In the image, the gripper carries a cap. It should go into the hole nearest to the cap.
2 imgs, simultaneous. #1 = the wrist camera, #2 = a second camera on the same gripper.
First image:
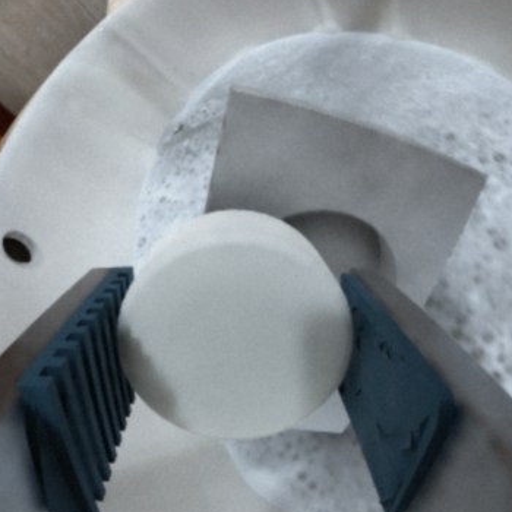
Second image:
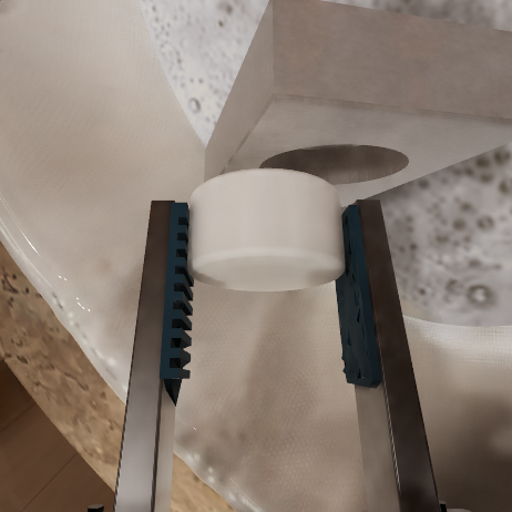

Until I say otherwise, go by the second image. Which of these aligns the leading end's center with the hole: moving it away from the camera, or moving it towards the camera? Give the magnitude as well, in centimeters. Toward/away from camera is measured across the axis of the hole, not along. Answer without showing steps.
Away, 0.6 cm
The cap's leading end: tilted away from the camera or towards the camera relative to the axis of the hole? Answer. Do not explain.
Away
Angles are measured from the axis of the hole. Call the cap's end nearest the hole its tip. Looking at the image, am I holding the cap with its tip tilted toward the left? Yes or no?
Yes
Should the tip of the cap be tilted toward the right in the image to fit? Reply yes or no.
yes
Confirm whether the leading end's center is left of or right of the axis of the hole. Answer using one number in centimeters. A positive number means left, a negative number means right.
1.9
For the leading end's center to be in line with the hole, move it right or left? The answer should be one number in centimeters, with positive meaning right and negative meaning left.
1.9
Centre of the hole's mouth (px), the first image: (316, 290)
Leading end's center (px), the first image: (235, 305)
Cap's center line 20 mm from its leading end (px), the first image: (235, 352)
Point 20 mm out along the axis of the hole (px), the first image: (332, 344)
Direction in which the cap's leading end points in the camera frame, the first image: [0.00, -0.43, 0.90]
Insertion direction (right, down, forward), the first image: [0.00, -0.62, 0.79]
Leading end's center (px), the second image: (264, 201)
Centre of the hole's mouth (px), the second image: (331, 168)
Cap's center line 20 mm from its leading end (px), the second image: (265, 273)
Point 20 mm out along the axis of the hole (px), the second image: (334, 237)
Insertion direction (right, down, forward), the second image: [0.01, -0.98, 0.22]
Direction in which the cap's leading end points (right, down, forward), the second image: [0.01, -0.90, 0.43]
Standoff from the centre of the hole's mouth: 1.1 cm
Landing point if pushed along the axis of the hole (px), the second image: (264, 164)
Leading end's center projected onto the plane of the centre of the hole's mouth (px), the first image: (235, 278)
